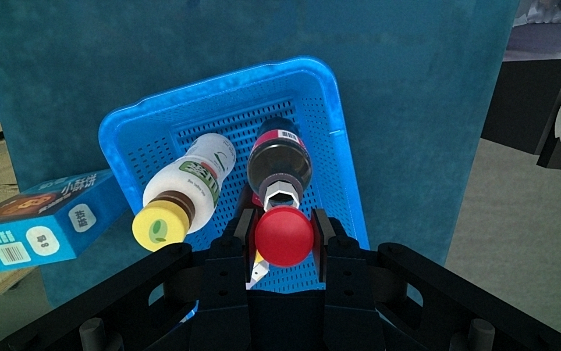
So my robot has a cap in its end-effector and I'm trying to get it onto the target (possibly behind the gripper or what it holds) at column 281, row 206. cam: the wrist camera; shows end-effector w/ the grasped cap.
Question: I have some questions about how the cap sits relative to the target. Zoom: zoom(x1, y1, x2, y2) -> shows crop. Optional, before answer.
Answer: zoom(220, 160, 340, 280)
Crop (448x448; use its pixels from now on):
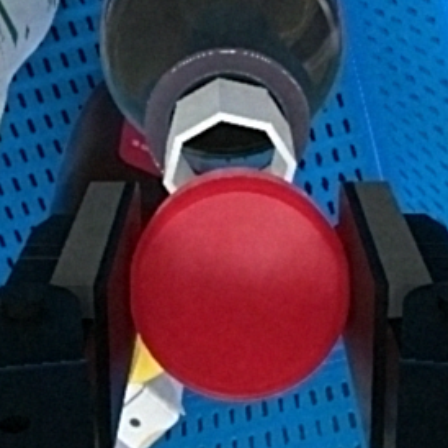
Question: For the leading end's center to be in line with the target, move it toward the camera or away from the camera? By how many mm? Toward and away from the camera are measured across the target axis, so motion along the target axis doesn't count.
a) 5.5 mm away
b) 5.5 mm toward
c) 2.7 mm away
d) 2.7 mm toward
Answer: c
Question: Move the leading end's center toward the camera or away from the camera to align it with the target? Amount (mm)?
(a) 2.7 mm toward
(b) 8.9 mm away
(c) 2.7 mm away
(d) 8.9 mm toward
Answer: c
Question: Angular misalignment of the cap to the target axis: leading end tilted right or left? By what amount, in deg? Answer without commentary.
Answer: 0°
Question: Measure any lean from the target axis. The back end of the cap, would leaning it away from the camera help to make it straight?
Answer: Yes
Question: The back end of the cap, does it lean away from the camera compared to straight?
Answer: No
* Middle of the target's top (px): [230, 173]
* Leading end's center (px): [238, 266]
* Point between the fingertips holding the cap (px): [239, 261]
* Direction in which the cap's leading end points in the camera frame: [0.00, 0.04, 1.00]
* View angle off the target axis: 26°
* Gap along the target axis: 38.0 mm
